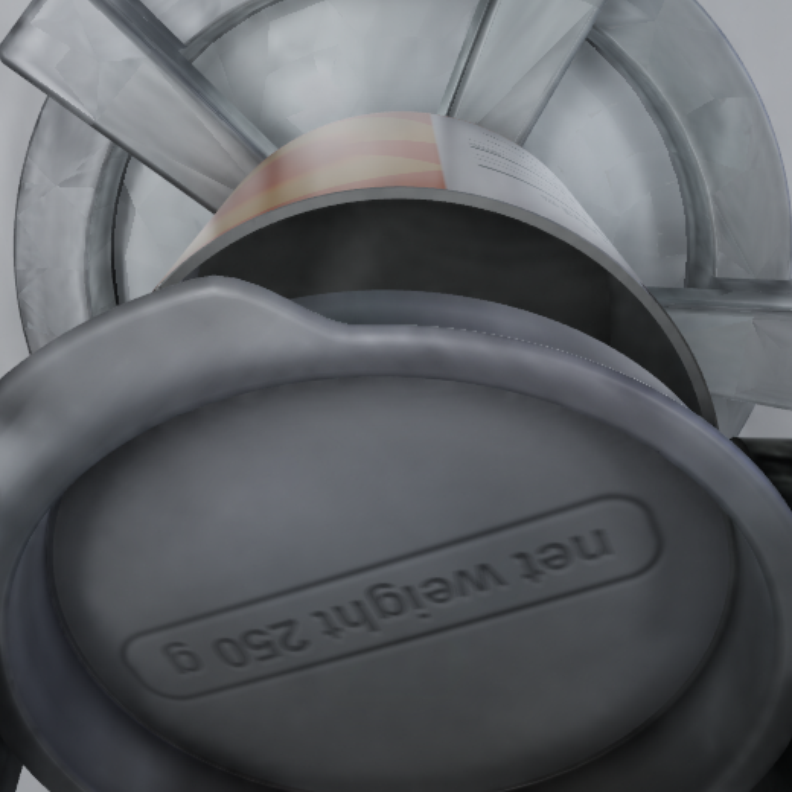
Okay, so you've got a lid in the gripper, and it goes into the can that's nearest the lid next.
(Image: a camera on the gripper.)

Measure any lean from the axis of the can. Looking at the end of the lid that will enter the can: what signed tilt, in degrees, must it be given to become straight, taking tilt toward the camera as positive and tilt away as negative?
-13°

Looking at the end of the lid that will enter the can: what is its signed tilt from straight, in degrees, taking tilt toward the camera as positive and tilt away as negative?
13°

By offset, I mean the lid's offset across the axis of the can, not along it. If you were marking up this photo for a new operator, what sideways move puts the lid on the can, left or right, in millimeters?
Right, 1.0 mm

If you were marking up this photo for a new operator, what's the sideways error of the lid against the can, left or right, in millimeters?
Left, 1.0 mm

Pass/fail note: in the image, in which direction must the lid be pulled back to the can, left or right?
Right
